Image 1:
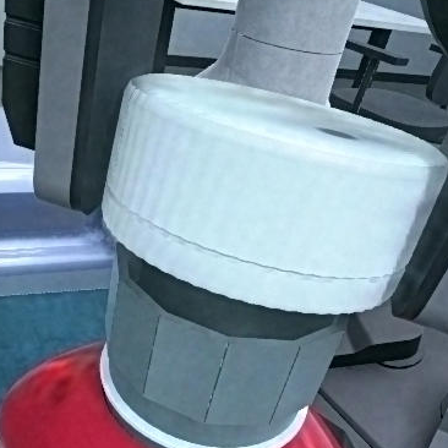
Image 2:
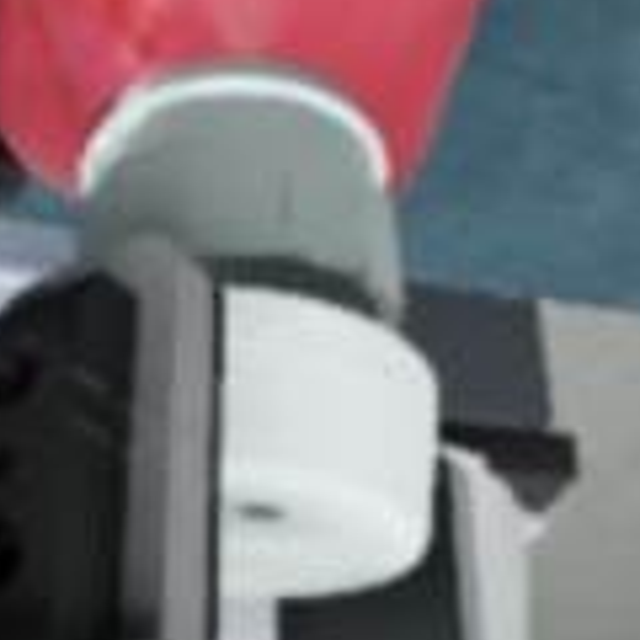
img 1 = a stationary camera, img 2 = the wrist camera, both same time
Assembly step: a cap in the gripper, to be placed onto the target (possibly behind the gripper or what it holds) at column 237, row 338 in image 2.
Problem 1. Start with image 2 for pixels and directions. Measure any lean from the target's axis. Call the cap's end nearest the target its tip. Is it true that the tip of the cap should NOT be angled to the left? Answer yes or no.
no

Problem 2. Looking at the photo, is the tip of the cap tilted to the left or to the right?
To the right.

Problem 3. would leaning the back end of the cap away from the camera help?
no

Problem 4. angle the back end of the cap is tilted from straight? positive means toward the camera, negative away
-4°
